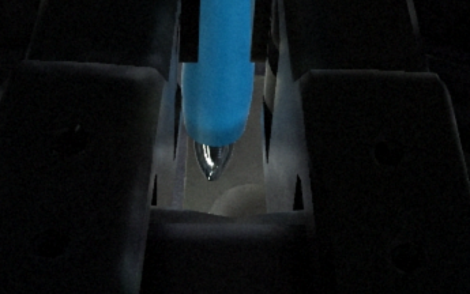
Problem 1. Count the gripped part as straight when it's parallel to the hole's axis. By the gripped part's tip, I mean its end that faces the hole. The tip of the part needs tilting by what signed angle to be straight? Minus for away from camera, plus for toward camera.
-6.2°
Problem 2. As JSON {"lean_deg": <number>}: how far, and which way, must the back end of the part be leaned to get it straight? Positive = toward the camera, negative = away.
{"lean_deg": 6.2}
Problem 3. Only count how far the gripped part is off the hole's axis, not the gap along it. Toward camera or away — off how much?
5.1 mm away from the camera.
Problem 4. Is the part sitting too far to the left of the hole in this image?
Yes
